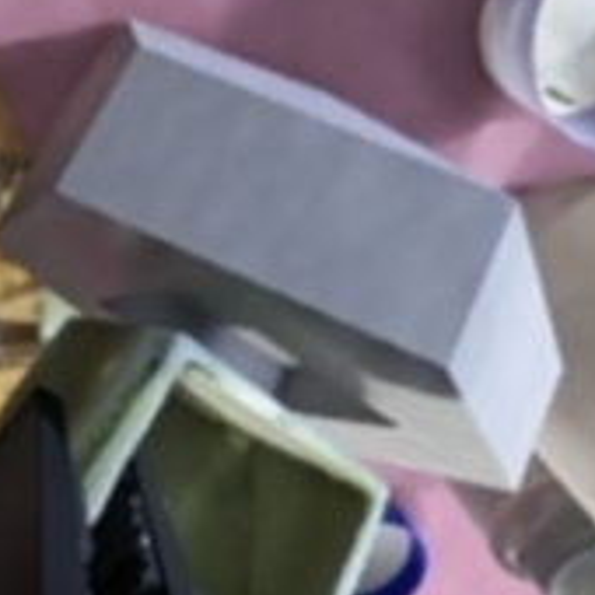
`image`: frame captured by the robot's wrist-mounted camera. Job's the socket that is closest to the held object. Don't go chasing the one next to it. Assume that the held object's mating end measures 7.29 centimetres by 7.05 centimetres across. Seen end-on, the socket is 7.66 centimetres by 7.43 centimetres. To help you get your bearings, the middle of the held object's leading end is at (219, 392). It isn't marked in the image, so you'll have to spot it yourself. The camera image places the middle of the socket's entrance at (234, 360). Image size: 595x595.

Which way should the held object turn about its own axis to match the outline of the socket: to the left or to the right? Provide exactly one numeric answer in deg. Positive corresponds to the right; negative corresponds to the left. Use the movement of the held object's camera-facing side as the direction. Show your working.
Across its leading end, its midline runs from (113, 316) to (310, 458)
Matched to the socket, that would run from (108, 315) to (317, 460)
So it's rolled about 6° to the right
Final answer: -6
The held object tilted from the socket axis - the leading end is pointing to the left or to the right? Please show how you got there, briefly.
Leading end at (219, 392)
20 mm back along its center line: (178, 463)
If it were straight, that would be at (183, 466)
The difference has a component of 5.9 px to the left
At about 4.13 px/mm, that's 5.9 / 4.13 = 1.4 mm
Its tail end leans asin(1.4 / 20) = 4° that way, so its leading end points to the right
Final answer: right
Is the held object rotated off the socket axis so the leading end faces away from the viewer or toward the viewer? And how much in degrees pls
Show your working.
If it were straight, the held object would be seen about 81° from end-on
It's seen about 81° from end-on
Its tail end leans 81 - 81 = 0°
Final answer: 0°
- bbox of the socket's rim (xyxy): [87, 284, 411, 433]
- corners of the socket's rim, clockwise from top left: (87, 300), (180, 284), (411, 433), (268, 409)
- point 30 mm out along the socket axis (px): (188, 453)
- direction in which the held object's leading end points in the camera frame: [0.51, -0.83, 0.22]
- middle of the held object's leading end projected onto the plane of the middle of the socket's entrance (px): (245, 339)
